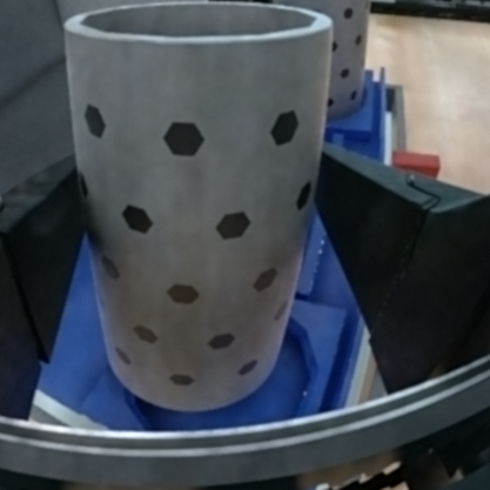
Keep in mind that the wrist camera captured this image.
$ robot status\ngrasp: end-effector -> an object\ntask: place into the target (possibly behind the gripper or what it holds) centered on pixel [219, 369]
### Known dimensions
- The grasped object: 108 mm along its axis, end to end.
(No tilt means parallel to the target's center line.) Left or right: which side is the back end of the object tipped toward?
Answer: Right

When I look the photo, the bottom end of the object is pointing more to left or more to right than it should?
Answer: left

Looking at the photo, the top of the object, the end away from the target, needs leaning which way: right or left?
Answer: left

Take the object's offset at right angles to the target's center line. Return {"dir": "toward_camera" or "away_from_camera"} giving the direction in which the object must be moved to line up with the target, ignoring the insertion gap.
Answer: {"dir": "toward_camera"}

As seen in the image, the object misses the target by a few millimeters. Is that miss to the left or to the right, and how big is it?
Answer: To the left, 7 mm

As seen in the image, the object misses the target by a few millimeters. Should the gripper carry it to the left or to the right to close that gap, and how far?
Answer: To the right, 7 mm

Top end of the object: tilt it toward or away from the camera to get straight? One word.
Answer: toward

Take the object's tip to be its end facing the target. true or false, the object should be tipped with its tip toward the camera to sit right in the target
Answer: false
